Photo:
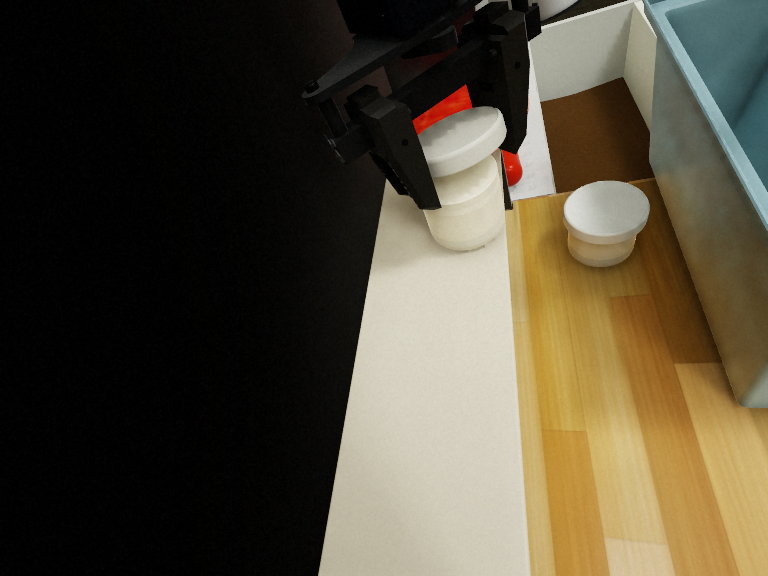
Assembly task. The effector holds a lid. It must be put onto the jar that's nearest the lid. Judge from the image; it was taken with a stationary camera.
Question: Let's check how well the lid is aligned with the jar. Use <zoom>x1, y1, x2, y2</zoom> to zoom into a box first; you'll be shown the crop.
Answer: <zoom>380, 100, 530, 250</zoom>
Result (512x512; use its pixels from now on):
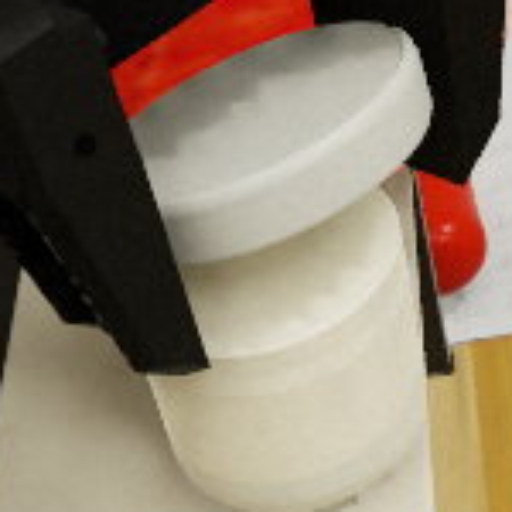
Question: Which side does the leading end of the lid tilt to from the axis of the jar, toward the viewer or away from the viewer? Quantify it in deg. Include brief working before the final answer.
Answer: If it were straight, the lid would be seen about 54° from end-on
It's seen about 67° from end-on
Its tail end leans 67 - 54 = 13° away from the viewer, so its leading end points toward the viewer
=> toward, 13°
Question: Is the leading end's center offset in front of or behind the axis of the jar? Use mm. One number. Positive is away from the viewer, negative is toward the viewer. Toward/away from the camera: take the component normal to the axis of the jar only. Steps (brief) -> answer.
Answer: Leading end at (263, 170), jar at (255, 253)
Gap along the axis ≈ 10.9 mm
Pushed straight on, it lands at (278, 233)
Its miss has a component of 12.2 px away from the viewer
Scale that way ≈ 4.55 px/mm
Offset = 12.2 / 4.55 = 2.7 mm
=> +2.7
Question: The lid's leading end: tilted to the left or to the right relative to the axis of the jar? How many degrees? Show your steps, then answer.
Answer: Leading end at (263, 170)
10 mm back along its center line: (238, 101)
If it were straight, that would be at (248, 106)
The difference has a component of 9.1 px to the left
At about 8.0 px/mm, that's 9.1 / 8.0 = 1.1 mm
Its tail end leans asin(1.1 / 10) = 6° that way, so its leading end points to the right
=> right, 6°
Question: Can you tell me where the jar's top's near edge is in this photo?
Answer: (277, 347)
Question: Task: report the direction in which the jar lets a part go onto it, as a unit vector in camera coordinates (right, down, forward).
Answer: [0.33, 0.55, 0.76]
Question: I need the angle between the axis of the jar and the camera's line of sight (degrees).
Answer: 51°
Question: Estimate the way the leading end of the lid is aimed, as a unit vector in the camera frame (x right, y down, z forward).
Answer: [0.44, 0.69, 0.58]
